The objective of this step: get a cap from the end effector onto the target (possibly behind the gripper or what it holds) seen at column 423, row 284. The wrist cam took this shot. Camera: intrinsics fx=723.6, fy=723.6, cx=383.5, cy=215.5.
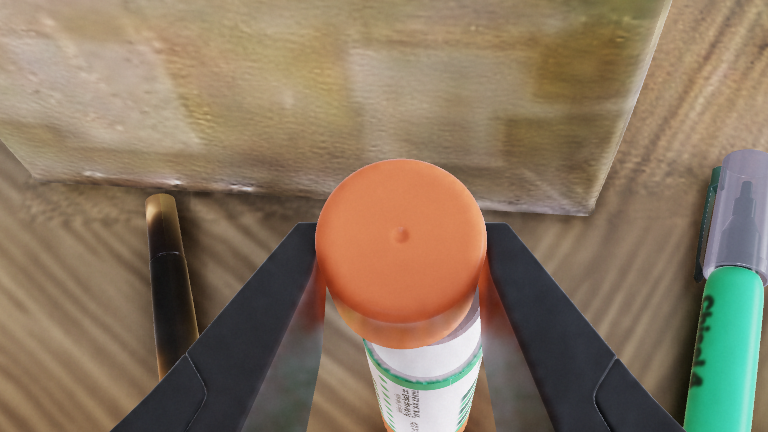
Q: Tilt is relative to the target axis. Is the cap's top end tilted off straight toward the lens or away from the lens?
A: Toward the lens, 8 degrees.
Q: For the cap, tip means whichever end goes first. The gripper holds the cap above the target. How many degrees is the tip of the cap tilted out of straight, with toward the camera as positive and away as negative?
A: -8°
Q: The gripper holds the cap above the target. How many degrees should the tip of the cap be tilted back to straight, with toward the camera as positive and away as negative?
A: +8°
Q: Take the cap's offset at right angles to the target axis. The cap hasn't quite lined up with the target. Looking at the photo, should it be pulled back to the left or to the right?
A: It should be pulled back to the right.
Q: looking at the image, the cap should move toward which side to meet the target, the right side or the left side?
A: the right side
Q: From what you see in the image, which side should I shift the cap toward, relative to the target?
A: The right
